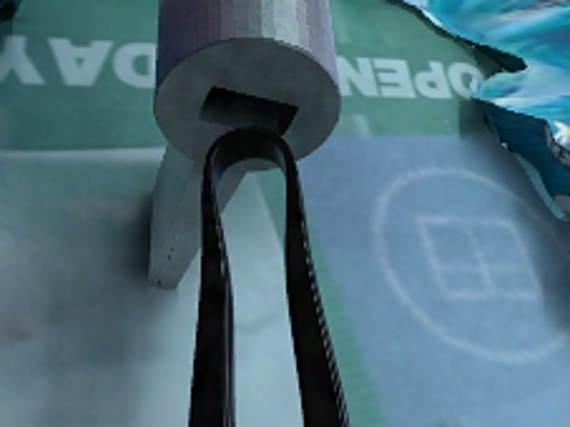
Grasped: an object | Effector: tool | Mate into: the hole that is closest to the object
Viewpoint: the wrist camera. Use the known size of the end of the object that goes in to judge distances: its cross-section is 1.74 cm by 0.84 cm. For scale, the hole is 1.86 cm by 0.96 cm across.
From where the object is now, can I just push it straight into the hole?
Not yet. Tilt the object's tail end 2° toward the viewer, pivoting on its leading end. Roll it 25° clockwise, as seen from its tail end. Shift the object 4 mm away from the viewer. Then slide it straight in.
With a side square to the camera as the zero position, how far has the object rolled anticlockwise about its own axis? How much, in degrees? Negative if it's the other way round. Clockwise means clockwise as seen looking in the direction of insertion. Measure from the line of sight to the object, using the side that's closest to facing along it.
+3
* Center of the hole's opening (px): (248, 113)
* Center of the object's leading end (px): (247, 139)
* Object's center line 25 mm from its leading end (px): (256, 252)
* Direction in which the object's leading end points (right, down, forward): [-0.07, -0.85, 0.53]
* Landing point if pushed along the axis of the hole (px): (246, 98)
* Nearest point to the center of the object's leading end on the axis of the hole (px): (249, 153)
